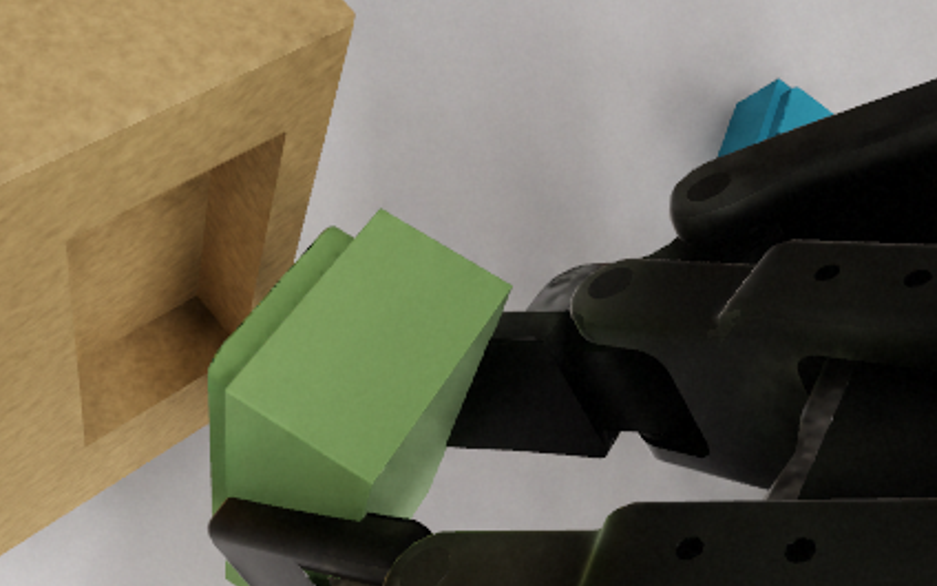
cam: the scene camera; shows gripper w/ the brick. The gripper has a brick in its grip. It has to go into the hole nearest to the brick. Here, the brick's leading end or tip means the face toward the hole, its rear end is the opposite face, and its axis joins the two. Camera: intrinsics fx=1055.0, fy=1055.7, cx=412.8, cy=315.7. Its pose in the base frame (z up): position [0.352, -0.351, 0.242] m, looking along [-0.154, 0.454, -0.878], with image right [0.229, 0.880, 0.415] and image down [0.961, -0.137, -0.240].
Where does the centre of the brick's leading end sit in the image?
[266, 398]
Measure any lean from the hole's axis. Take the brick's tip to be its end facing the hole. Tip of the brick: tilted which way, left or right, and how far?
18° to the left
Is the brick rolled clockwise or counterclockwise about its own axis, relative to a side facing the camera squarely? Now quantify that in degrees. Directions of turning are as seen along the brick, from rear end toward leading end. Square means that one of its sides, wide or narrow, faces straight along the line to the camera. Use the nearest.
clockwise, 24°
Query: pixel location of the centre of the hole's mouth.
[173, 308]
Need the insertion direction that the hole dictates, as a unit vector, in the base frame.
[-0.89, -0.34, -0.30]
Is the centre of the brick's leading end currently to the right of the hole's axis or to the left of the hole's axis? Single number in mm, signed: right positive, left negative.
2
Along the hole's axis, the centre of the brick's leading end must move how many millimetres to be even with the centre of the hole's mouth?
21 mm
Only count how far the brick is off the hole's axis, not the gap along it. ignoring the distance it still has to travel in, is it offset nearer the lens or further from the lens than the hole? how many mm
nearer the lens, 5 mm
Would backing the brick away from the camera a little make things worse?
No
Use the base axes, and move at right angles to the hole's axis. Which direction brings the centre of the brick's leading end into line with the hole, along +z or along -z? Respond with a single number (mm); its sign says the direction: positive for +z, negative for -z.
-5
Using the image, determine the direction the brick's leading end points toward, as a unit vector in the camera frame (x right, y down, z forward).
[-0.84, -0.51, 0.17]
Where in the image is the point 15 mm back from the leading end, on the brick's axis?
[353, 454]
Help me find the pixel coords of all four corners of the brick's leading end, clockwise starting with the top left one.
[336, 214], [306, 422], [211, 543], [204, 362]
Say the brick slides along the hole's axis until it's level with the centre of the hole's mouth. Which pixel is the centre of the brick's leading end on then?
[179, 289]
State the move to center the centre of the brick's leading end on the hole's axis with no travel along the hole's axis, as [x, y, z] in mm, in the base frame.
[1.7, -0.2, -4.8]
